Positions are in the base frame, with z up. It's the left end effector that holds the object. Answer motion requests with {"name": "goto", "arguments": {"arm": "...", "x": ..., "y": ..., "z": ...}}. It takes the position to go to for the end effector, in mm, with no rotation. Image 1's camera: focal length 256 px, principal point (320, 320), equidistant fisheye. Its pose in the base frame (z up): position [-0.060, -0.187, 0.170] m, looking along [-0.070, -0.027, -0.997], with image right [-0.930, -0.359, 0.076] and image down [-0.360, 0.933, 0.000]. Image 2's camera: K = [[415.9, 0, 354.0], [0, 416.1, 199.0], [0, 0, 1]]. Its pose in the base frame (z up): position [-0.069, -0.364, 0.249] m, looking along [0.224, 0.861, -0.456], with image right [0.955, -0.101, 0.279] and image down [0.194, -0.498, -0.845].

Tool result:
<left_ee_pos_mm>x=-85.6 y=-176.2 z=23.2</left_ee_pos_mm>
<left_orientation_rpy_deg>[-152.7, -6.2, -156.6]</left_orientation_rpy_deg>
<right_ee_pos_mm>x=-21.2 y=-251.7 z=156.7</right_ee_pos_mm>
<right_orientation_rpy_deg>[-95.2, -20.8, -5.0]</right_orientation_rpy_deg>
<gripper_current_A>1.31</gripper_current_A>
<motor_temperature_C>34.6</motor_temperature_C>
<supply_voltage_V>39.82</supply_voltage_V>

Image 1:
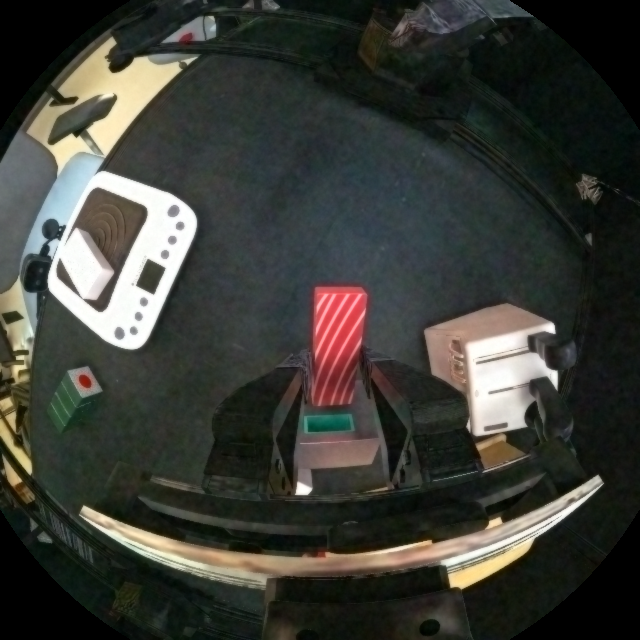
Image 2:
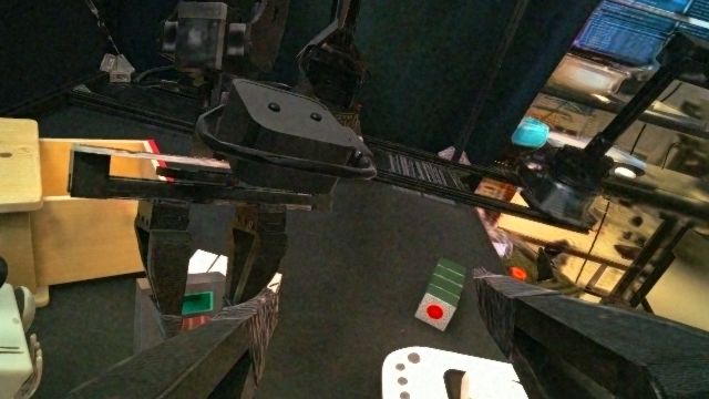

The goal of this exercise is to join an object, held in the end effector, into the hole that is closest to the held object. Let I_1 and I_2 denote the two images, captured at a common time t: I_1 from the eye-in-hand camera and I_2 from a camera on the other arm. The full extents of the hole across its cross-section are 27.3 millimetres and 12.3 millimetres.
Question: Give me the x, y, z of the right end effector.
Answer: x=-21.2 y=-251.7 z=156.7

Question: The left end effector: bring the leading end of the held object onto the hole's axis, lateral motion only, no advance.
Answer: {"name": "goto", "arguments": {"arm": "left", "x": -85.8, "y": -169.2, "z": 34.2}}

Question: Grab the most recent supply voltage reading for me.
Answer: 39.82 V
